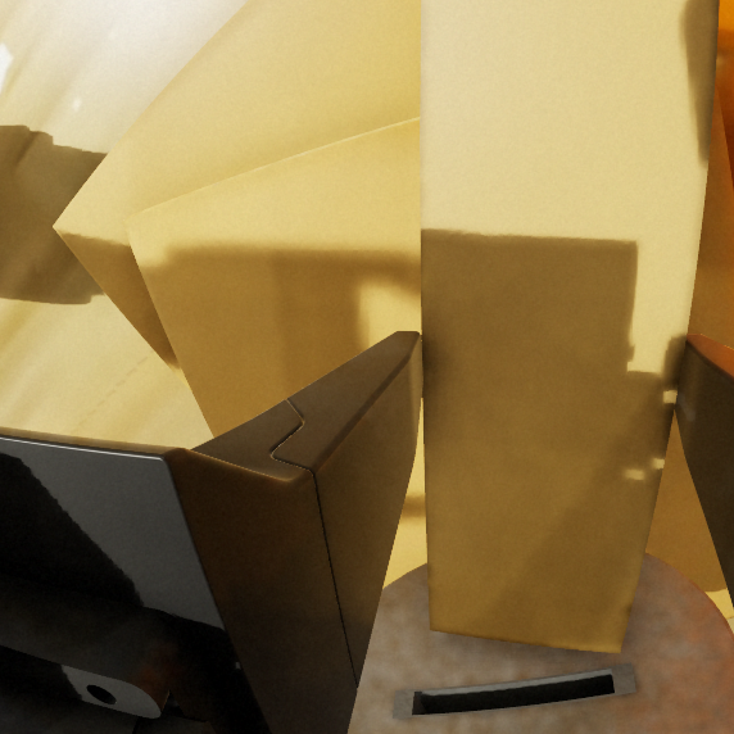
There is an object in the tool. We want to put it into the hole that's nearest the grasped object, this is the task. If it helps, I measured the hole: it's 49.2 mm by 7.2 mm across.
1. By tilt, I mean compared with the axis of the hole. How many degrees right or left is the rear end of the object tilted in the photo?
15° right.
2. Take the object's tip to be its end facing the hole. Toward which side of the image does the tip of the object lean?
Left
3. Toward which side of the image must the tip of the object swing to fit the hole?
Right
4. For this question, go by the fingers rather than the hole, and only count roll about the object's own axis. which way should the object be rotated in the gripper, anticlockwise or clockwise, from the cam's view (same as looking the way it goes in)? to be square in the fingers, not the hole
anticlockwise
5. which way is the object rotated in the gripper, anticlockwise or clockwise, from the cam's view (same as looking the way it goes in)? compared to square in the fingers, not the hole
clockwise
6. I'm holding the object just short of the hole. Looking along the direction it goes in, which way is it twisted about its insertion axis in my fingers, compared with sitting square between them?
Clockwise
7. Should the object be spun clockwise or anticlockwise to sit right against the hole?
anticlockwise
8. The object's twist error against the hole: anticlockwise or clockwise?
The twist error is clockwise.
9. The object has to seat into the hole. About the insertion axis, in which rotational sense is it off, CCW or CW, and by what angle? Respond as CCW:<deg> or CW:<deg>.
CW:10
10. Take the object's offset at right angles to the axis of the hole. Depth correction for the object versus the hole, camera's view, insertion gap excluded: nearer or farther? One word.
nearer
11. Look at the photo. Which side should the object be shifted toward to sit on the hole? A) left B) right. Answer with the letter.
A
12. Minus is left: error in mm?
7 mm
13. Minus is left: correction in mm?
-7 mm
